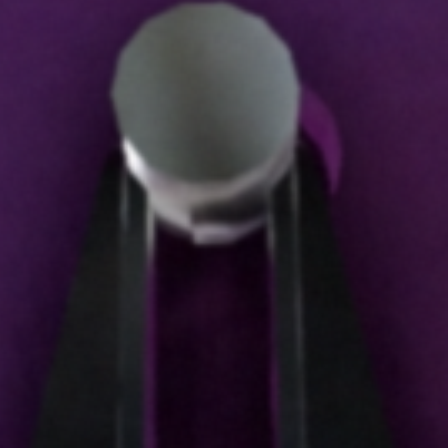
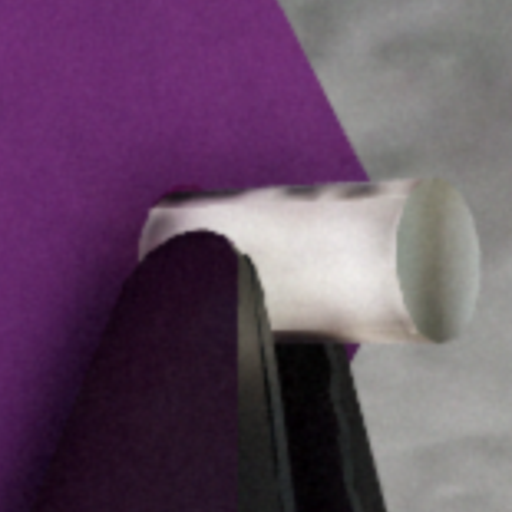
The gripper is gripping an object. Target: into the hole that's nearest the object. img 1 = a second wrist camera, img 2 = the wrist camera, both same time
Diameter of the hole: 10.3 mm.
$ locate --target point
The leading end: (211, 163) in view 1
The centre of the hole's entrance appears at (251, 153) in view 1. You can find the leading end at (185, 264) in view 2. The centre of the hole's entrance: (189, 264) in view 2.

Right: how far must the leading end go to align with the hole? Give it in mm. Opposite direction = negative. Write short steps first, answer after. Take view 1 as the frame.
Leading end at (211, 163), hole at (251, 153)
Gap along the axis ≈ 1.6 mm
Pushed straight in, it lands at (211, 168)
Its miss has a component of 39.8 px left
Scale that way ≈ 17.59 px/mm
Offset = 39.8 / 17.59 = 2.3 mm
=> 2.3
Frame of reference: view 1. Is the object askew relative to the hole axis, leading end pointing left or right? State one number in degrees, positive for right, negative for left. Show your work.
Leading end at (211, 163)
10 mm back along its center line: (208, 125)
If it were straight, that would be at (211, 126)
The difference has a component of 3.7 px left
At about 19.37 px/mm, that's 3.7 / 19.37 = 0.2 mm
Its rear end leans asin(0.2 / 10) = 1° that way, so its leading end points right
=> 1
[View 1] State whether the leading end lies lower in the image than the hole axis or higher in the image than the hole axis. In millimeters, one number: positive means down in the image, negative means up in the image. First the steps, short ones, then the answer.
Leading end at (211, 163), hole at (251, 153)
Gap along the axis ≈ 1.6 mm
Pushed straight in, it lands at (211, 168)
Its miss has a component of 15.1 px down in the image
Scale that way ≈ 17.32 px/mm
Offset = 15.1 / 17.32 = 0.9 mm
=> 0.9
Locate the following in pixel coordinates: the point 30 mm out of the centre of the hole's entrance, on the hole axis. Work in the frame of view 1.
(264, 19)
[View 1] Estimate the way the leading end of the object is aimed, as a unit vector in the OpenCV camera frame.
[0.04, 0.28, 0.96]
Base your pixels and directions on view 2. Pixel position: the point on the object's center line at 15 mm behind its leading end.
(397, 261)
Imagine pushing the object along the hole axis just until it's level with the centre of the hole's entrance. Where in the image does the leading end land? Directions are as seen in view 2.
(165, 264)
